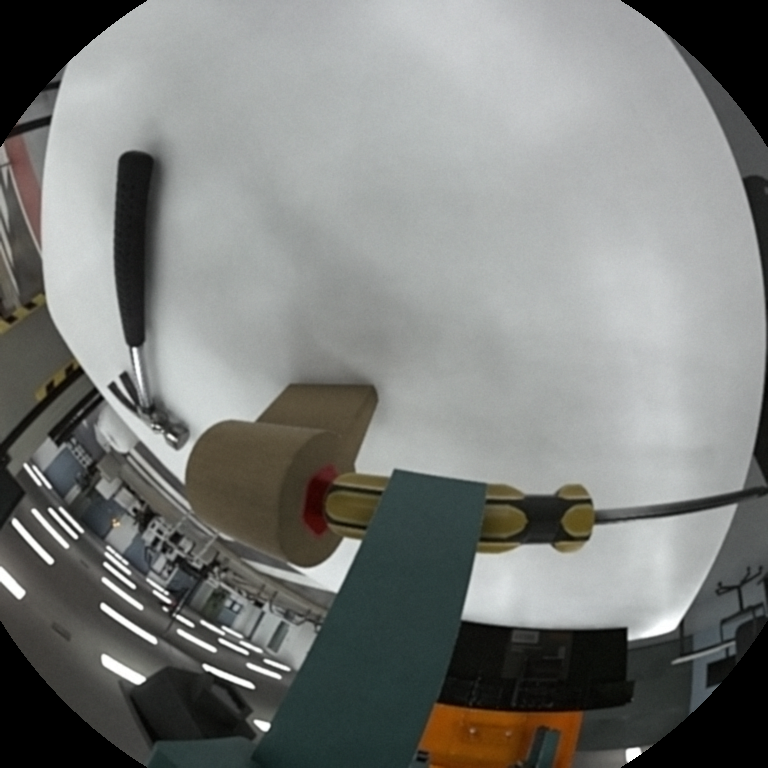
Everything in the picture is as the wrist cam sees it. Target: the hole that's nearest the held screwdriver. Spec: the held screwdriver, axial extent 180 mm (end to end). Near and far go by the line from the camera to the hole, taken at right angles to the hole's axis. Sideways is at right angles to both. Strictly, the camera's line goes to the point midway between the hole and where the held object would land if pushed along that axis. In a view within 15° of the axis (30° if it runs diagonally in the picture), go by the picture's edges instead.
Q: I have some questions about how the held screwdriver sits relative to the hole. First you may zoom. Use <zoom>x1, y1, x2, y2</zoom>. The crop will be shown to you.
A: <zoom>130, 320, 560, 750</zoom>
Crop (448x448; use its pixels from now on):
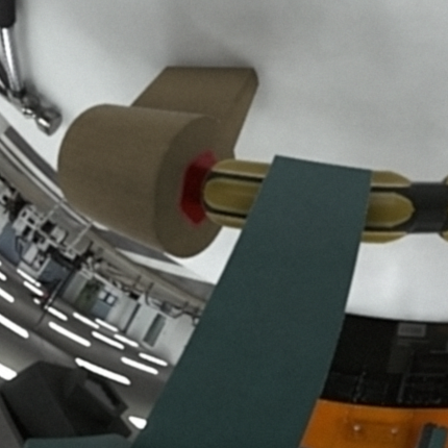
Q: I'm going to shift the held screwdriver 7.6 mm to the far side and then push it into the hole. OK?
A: Not yet. Swing the held screwdriver's tail end 3° toward the bottom of the picture and 8° to the near side, pivoting on its leading end. Then make that move, and slide it straight in.
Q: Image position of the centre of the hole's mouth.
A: [202, 189]
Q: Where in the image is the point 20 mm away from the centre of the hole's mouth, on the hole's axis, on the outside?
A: [257, 200]
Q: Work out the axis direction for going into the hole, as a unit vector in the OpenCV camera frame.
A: [-0.92, -0.01, 0.38]
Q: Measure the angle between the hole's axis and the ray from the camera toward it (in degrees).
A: 59°
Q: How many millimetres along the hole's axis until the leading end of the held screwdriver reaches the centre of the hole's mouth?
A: 5.6 mm
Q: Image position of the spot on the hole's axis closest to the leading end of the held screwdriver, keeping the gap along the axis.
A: [216, 192]
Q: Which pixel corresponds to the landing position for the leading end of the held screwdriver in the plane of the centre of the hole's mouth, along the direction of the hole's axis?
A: [190, 185]
